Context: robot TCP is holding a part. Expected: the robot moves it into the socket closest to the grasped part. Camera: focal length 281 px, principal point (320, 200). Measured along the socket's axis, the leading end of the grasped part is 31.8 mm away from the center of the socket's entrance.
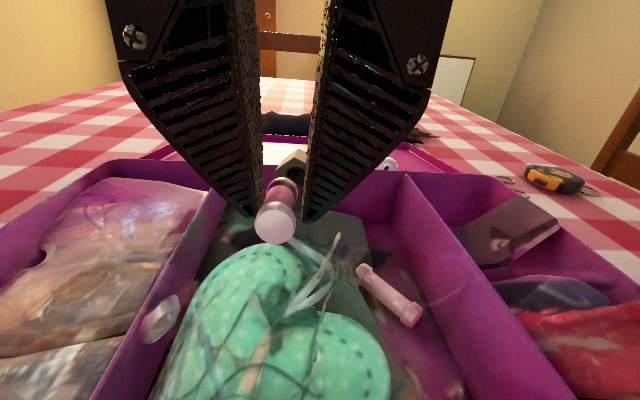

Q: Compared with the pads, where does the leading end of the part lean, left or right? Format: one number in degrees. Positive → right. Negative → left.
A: 2.6
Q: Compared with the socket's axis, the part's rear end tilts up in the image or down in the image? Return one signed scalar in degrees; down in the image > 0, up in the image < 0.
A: 1.1
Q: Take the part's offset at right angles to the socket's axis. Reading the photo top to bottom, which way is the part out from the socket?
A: Toward the top
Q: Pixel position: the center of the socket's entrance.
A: (296, 180)
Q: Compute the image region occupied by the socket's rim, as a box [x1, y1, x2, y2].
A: [282, 166, 309, 192]
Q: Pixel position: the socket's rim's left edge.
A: (282, 180)
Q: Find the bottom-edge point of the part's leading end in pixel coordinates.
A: (283, 205)
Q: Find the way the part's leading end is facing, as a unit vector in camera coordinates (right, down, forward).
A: [-0.01, -0.30, 0.95]
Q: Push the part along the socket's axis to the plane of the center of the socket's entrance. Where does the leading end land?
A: (289, 175)
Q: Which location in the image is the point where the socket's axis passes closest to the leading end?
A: (290, 196)
